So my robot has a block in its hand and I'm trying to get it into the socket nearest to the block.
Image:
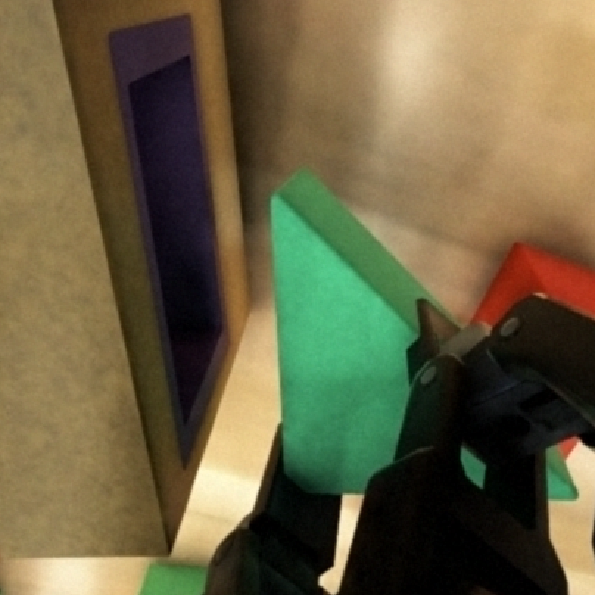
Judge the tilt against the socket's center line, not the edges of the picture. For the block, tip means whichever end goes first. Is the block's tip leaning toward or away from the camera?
It's leaning away from the camera.
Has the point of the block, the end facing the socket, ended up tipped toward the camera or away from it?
Away from it
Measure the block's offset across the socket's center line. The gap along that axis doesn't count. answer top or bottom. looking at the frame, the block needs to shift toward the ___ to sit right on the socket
top
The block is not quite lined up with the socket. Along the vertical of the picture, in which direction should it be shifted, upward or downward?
Upward
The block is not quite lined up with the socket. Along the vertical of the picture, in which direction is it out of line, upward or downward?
Downward
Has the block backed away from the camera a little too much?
Yes
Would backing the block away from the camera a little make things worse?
Yes
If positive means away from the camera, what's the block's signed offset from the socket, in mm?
+16 mm
